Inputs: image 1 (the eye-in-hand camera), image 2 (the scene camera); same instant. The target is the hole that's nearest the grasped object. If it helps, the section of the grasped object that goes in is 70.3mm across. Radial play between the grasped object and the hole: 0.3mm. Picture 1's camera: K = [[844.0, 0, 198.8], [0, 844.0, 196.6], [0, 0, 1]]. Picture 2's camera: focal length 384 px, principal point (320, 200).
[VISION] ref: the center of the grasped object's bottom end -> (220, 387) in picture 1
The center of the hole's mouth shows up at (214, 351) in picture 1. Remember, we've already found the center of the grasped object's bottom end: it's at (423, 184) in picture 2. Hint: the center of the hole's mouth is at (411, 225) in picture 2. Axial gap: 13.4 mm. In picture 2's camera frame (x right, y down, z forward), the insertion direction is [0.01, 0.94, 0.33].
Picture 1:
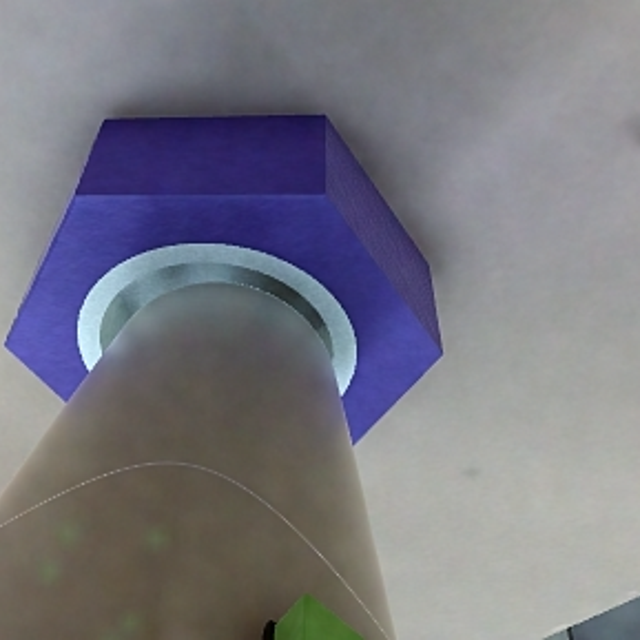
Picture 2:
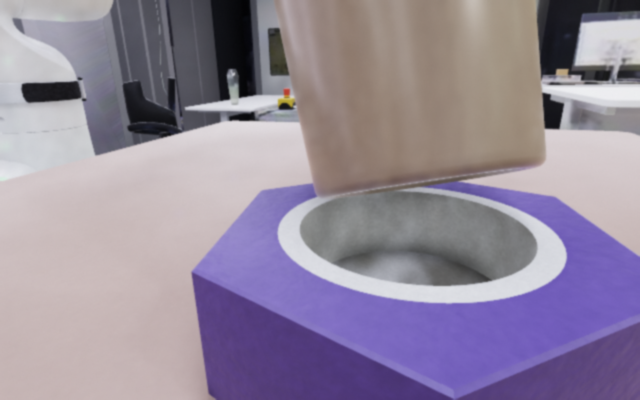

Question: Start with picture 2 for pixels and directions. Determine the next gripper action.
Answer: Swing the grasped object's back end 12.3° right and 18.0° closer to the camera, pivoting on its leading end. Move the grasped object 2.8 mm left and 1.3 mm closer to the camera. Then guide it straight in.
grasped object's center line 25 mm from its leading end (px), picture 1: (211, 431)
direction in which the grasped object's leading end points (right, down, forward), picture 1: [0.12, -0.25, 0.96]
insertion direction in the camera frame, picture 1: [0.11, -0.59, 0.80]
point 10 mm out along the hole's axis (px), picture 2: (413, 195)
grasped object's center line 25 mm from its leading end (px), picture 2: (411, 105)
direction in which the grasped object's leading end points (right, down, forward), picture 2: [0.14, 0.99, -0.02]
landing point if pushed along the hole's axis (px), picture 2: (420, 224)
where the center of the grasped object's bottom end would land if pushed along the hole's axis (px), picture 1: (224, 353)
